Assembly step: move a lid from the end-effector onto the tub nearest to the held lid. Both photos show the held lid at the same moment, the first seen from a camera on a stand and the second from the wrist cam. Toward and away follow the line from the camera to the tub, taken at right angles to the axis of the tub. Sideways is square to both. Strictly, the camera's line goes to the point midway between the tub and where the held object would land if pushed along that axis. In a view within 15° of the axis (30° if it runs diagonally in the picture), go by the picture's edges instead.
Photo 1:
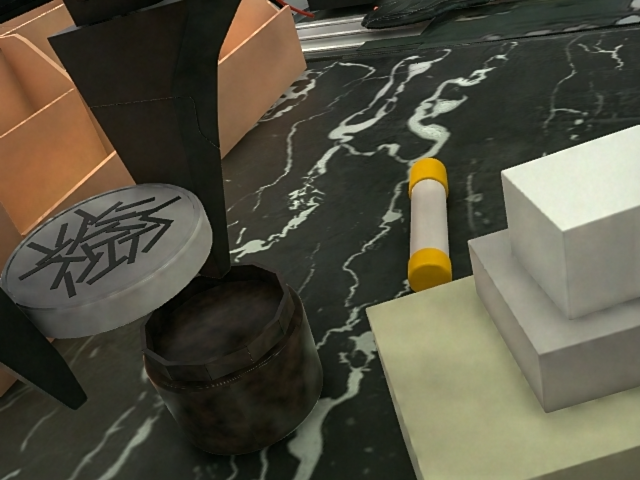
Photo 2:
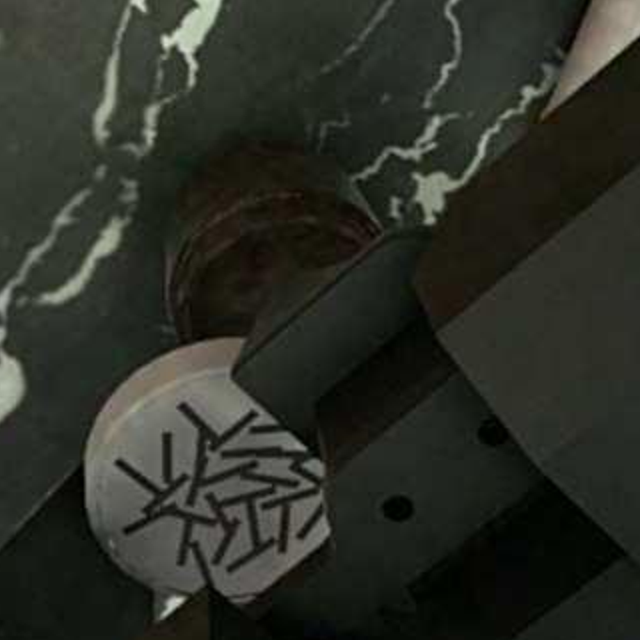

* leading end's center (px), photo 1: (115, 266)
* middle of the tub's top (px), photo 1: (213, 309)
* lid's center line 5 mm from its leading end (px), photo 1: (107, 249)
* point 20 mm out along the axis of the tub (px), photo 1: (186, 249)
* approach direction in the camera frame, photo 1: [0.26, 0.81, 0.53]
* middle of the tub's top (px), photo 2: (290, 315)
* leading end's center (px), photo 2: (228, 456)
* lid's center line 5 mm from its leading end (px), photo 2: (232, 478)
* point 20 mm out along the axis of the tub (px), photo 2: (309, 380)
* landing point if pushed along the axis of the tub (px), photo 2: (213, 361)
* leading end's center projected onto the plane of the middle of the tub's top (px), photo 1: (159, 348)
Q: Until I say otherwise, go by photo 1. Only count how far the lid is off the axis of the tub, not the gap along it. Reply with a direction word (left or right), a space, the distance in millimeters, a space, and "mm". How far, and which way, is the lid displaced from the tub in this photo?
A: left 17 mm
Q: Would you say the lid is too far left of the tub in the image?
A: Yes
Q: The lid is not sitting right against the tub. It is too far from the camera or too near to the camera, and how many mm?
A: Too near to the camera, by 5 mm.
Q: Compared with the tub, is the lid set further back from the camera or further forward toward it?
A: Further forward
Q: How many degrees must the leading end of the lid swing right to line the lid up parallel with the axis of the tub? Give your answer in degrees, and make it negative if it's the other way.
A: 1
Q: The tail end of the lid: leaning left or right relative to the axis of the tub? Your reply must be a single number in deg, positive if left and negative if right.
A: -1
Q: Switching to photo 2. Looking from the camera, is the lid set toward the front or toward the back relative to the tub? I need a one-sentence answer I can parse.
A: It is set toward the back.
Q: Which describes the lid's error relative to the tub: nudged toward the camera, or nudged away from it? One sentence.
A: It's nudged away from the camera.
